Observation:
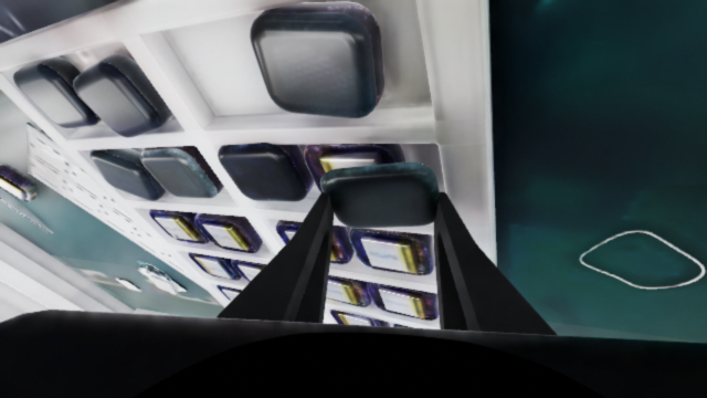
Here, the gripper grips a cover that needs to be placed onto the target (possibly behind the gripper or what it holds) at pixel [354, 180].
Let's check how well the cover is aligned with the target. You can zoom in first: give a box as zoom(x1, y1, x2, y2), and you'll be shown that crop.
zoom(250, 90, 530, 370)
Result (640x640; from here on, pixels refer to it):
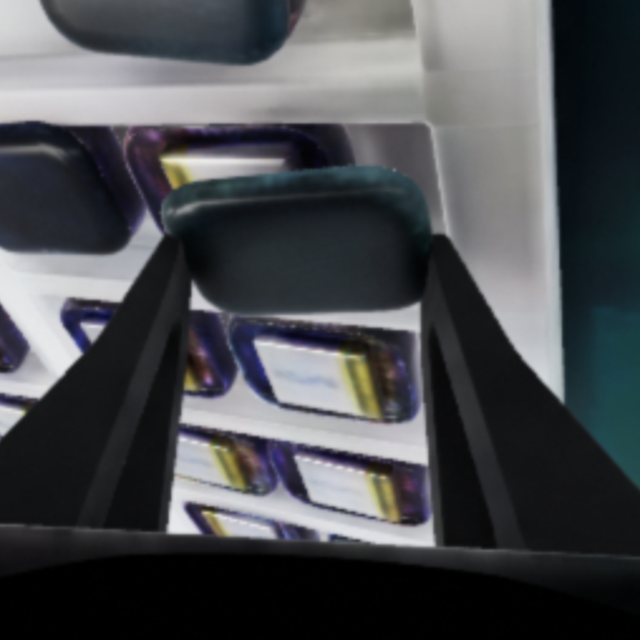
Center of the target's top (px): [239, 208]
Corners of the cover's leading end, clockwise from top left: [144, 184], [422, 158], [442, 301], [211, 311]
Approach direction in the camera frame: [0.34, -0.71, 0.62]
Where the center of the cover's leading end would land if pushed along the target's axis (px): [320, 198]
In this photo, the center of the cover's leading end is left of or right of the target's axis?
Right
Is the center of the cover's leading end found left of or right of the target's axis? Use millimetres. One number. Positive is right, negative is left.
+13.7
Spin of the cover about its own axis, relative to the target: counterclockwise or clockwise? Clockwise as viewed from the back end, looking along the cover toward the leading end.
Clockwise
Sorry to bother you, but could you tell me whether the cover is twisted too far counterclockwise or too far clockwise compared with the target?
Clockwise
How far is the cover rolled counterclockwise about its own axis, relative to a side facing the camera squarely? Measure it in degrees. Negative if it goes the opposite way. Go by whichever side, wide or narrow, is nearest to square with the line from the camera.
+16
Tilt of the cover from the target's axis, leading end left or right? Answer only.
Left
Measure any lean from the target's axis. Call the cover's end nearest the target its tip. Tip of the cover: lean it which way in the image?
Right
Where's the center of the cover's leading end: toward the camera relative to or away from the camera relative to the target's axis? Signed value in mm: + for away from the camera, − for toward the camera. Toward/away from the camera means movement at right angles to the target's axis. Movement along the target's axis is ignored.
-12.2
